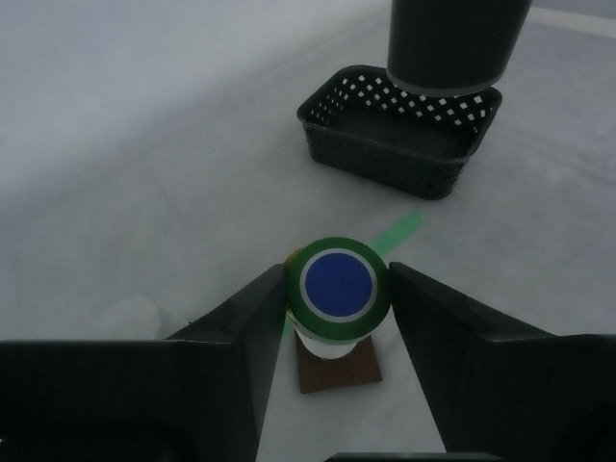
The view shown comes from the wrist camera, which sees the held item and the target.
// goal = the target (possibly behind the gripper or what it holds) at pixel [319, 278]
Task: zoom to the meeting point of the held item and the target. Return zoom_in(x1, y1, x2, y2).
zoom_in(230, 220, 440, 430)
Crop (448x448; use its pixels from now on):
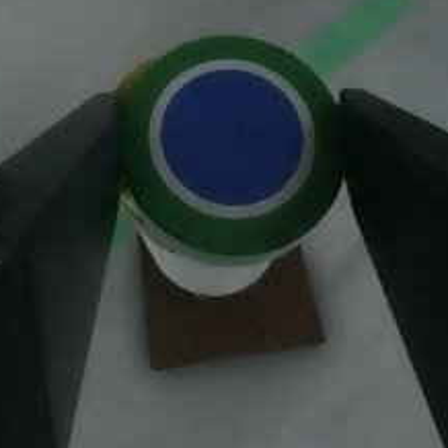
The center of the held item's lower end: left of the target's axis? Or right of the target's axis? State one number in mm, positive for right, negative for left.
+6
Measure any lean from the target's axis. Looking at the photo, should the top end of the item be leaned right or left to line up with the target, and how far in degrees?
Left, 5°
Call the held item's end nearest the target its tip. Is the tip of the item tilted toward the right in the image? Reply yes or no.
no
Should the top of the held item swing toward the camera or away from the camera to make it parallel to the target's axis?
away
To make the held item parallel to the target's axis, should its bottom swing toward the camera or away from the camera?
toward
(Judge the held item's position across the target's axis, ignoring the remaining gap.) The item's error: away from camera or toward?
Toward the camera.
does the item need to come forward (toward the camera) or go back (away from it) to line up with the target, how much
back, 11 mm
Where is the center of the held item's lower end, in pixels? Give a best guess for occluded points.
[227, 156]
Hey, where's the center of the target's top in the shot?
[190, 124]
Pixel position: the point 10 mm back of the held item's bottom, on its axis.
[230, 139]
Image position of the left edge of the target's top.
[97, 140]
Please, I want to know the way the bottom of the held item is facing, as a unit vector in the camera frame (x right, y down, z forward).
[0.03, 0.50, 0.86]
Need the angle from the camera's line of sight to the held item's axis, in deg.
18 degrees
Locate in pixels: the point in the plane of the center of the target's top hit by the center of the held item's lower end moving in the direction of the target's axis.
[228, 168]
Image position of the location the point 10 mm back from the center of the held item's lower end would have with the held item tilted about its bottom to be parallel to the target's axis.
[224, 134]
